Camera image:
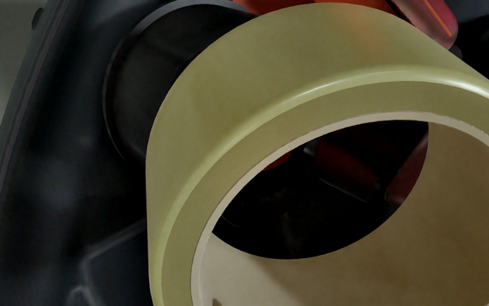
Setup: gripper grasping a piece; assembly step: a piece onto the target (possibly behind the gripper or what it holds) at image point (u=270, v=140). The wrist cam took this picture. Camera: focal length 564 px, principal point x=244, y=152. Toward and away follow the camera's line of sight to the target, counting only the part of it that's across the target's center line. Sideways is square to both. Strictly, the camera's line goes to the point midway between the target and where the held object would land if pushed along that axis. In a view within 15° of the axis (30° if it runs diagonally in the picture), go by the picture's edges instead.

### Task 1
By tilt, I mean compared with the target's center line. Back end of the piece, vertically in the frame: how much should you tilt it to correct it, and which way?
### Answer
19°, up
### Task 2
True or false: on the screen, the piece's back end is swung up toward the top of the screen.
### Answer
False
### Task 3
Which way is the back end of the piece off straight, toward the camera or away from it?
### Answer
Toward the camera, by 11°.
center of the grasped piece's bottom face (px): x=309, y=161
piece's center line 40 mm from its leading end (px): x=352, y=244
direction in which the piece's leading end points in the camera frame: [-0.17, -0.50, 0.85]
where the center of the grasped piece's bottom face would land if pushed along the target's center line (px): x=269, y=140
